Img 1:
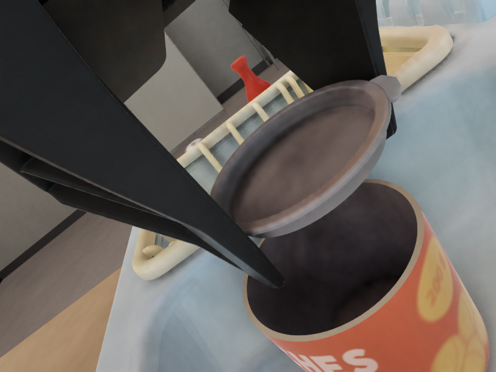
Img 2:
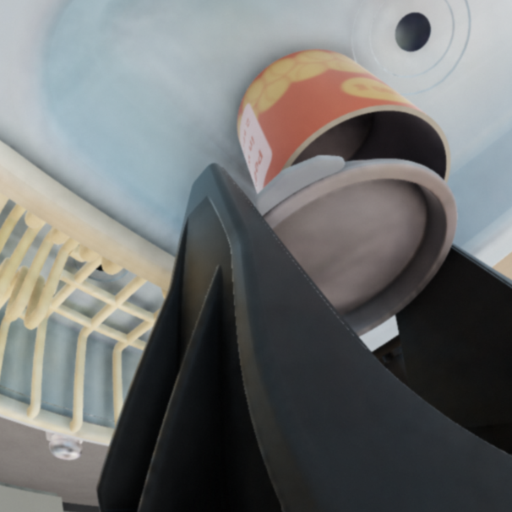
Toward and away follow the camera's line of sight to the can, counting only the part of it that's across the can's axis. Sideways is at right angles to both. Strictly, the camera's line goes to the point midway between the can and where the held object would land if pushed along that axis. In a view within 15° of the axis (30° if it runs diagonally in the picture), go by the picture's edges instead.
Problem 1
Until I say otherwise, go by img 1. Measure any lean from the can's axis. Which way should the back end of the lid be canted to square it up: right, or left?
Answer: It should be canted right.
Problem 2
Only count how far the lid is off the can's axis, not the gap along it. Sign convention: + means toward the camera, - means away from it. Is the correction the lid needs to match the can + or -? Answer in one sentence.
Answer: The correction is +.
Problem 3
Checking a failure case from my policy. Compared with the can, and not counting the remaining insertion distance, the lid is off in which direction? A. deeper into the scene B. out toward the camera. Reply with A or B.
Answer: A
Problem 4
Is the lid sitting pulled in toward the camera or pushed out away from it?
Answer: Pushed out away from the camera, 15.3 mm.
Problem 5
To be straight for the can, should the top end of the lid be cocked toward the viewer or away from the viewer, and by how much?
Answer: Away from the viewer, 3°
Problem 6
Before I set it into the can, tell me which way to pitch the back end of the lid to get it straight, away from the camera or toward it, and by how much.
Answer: Away from the camera by 3°
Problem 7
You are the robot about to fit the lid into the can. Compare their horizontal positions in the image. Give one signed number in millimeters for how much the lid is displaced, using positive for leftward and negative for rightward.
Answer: -10.4 mm
